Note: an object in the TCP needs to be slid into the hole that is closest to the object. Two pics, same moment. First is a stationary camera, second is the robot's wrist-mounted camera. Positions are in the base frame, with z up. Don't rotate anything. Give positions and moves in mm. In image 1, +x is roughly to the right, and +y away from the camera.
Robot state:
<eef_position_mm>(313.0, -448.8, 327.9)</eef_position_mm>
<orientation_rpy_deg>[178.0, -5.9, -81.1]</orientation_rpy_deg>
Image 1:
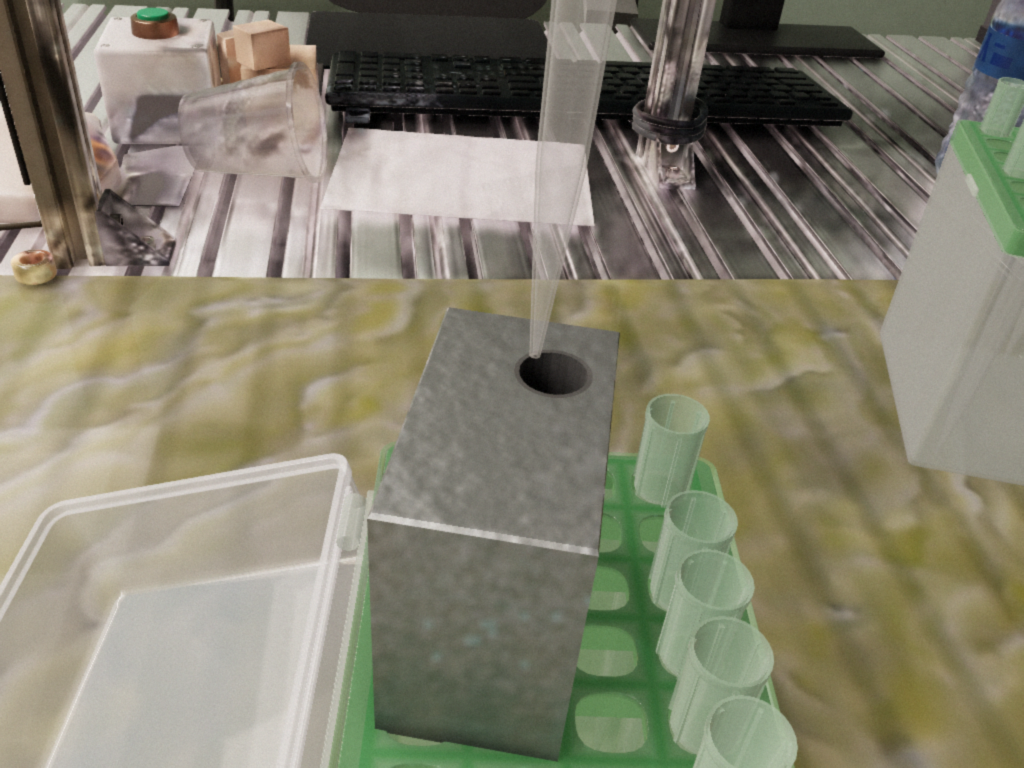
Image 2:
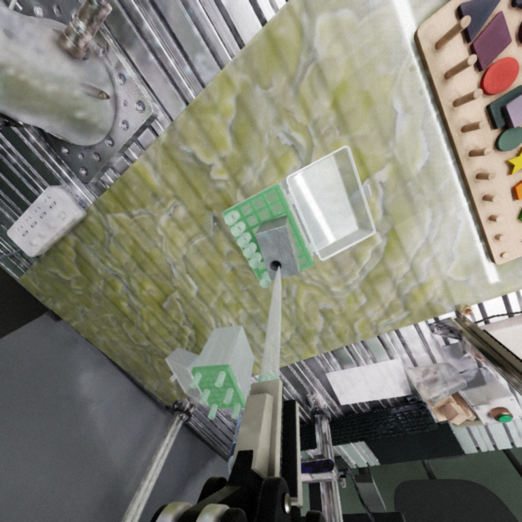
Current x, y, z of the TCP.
(313.0, -448.8, 327.9)
